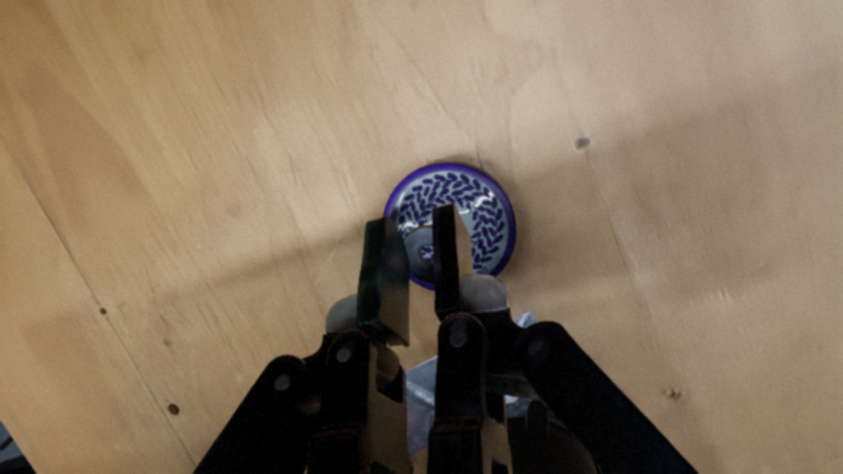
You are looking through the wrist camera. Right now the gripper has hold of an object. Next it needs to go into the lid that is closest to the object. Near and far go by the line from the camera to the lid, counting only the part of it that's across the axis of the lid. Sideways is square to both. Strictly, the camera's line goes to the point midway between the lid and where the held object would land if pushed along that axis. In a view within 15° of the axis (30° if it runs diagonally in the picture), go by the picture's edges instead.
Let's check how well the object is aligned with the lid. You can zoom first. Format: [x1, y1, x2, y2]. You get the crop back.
[290, 70, 590, 370]
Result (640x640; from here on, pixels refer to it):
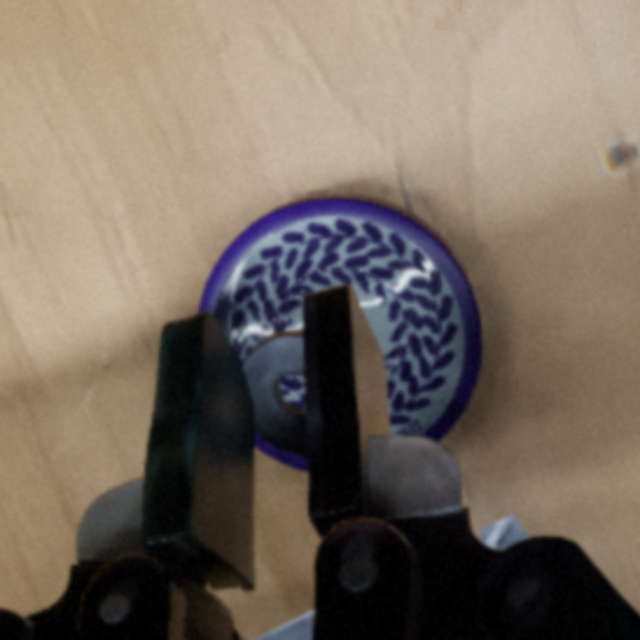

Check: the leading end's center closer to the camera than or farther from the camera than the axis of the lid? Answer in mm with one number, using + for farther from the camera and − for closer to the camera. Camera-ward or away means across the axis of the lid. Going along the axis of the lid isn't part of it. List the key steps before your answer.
Leading end at (300, 388), lid at (335, 343)
Gap along the axis ≈ 61.3 mm
Pushed straight in, it lands at (346, 306)
Its miss has a component of 38.7 px closer to the camera
Scale that way ≈ 4.27 px/mm
Offset = 38.7 / 4.27 = 9.1 mm
Answer: -9.1
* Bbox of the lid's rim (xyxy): [212, 216, 464, 463]
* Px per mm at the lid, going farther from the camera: 4.2
